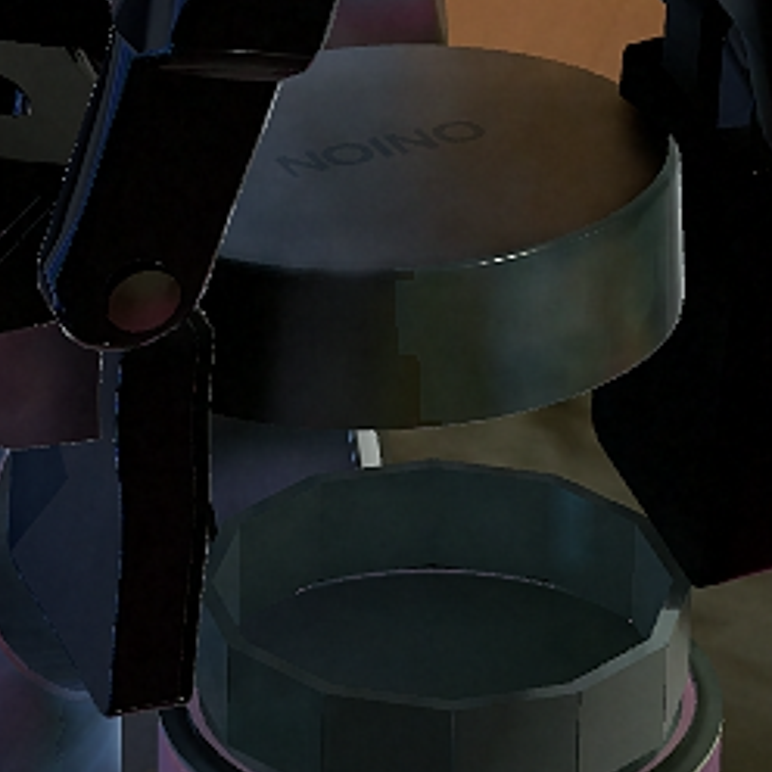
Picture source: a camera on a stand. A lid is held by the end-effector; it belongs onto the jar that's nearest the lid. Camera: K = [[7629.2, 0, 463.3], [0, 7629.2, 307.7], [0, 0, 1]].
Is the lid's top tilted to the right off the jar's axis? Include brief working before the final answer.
Lower end at (391, 308)
10 mm back along its center line: (385, 185)
If it were straight, that would be at (393, 189)
The difference has a component of 8.6 px to the left
At about 13.59 px/mm, that's 8.6 / 13.59 = 0.6 mm
Its top leans asin(0.6 / 10) = 3° that way, so its lower end points to the right
Answer: No
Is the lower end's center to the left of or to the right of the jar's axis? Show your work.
Lower end at (391, 308), jar at (443, 580)
Gap along the axis ≈ 23.1 mm
Pushed straight on, it lands at (386, 578)
Its miss has a component of 57.1 px to the left
Scale that way ≈ 13.23 px/mm
Offset = 57.1 / 13.23 = 4.3 mm
Answer: Left
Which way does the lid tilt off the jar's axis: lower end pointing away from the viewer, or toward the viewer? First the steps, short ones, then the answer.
If it were straight, the lid would be seen about 62° from end-on
It's seen about 66° from end-on
Its top leans 66 - 62 = 4° away from the viewer, so its lower end points toward the viewer
Answer: Toward
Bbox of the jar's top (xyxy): [198, 460, 687, 707]
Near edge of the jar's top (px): (442, 709)
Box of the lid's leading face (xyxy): [99, 192, 682, 433]
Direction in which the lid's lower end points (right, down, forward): [0.04, 0.91, 0.41]
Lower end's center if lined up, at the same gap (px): (449, 310)
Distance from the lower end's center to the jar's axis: 4.3 mm
